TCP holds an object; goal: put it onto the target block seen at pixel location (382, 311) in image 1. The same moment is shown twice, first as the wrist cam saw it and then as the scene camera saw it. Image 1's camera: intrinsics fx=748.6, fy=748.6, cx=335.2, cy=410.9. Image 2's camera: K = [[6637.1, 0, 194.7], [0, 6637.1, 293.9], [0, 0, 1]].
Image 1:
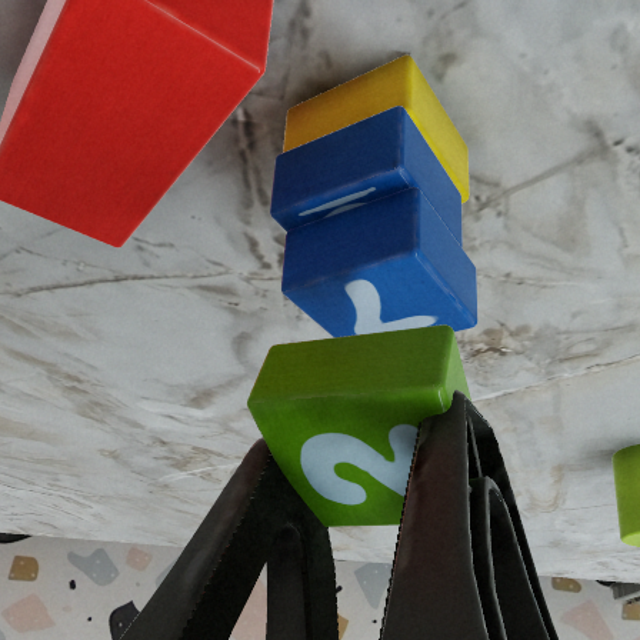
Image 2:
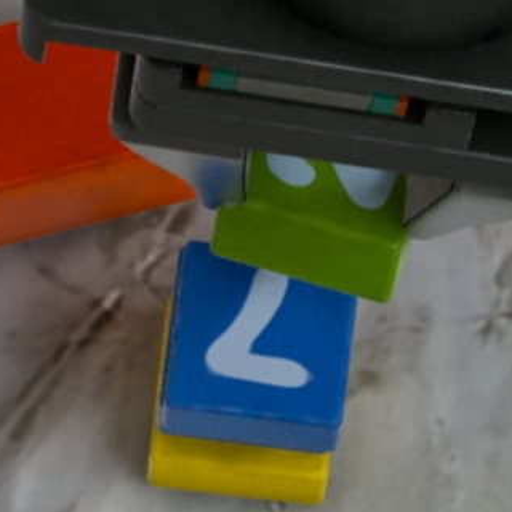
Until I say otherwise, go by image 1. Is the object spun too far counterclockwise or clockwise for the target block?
Clockwise
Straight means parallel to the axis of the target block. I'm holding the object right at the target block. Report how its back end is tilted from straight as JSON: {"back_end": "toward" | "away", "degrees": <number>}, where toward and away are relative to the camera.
{"back_end": "toward", "degrees": 22}
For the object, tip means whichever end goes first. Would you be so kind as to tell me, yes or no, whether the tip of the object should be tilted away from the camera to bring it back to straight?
No
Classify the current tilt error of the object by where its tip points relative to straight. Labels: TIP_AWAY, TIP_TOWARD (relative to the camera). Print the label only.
TIP_AWAY
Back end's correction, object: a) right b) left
a
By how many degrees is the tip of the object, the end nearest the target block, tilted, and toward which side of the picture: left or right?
9° to the right
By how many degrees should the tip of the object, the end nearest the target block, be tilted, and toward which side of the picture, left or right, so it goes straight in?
9° to the left
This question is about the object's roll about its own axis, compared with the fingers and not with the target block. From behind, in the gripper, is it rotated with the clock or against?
with
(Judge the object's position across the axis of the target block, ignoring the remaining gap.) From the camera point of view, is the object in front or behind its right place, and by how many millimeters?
In front, 12.7 mm
